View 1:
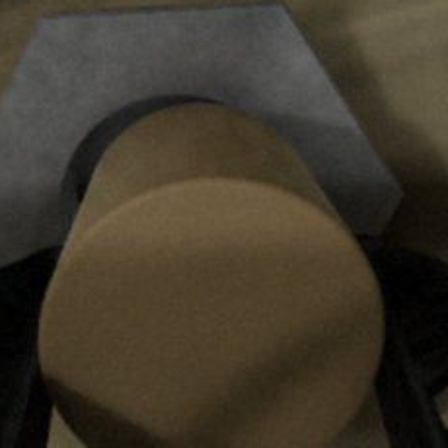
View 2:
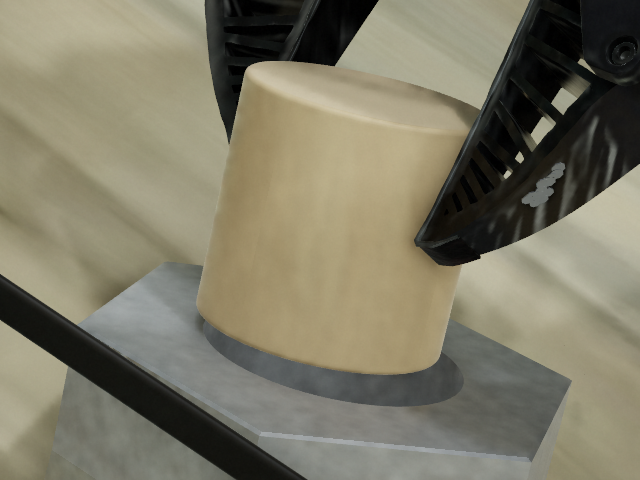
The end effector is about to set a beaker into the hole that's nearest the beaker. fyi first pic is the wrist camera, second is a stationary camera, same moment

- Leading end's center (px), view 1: (200, 211)
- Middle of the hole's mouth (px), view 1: (177, 209)
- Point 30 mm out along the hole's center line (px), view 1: (174, 260)
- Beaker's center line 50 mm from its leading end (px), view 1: (212, 321)
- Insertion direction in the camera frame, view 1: [-0.04, -0.18, 0.98]
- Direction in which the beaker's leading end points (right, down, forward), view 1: [-0.07, -0.20, 0.98]
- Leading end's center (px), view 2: (317, 329)
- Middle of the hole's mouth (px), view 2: (333, 351)
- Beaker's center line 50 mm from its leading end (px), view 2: (364, 123)
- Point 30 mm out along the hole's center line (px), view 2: (361, 230)
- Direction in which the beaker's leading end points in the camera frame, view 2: [-0.21, 0.95, 0.24]
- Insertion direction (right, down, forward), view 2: [-0.21, 0.94, 0.28]
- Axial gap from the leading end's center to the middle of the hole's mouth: 0.0031 m
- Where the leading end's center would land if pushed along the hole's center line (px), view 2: (314, 342)
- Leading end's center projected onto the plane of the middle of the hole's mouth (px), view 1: (200, 207)

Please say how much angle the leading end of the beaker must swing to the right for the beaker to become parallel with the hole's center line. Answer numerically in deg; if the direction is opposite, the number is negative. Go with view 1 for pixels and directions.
1

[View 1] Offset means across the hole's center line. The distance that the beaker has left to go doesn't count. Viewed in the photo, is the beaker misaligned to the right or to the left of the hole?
Right

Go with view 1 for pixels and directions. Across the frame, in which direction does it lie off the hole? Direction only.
right

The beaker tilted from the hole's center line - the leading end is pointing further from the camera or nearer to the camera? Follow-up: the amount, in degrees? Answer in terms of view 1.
Nearer, 2 degrees

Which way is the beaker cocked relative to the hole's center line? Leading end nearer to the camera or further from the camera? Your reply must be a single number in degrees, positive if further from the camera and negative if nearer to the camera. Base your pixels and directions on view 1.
-2

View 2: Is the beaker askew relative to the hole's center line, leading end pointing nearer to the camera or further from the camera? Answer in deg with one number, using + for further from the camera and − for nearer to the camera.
-2
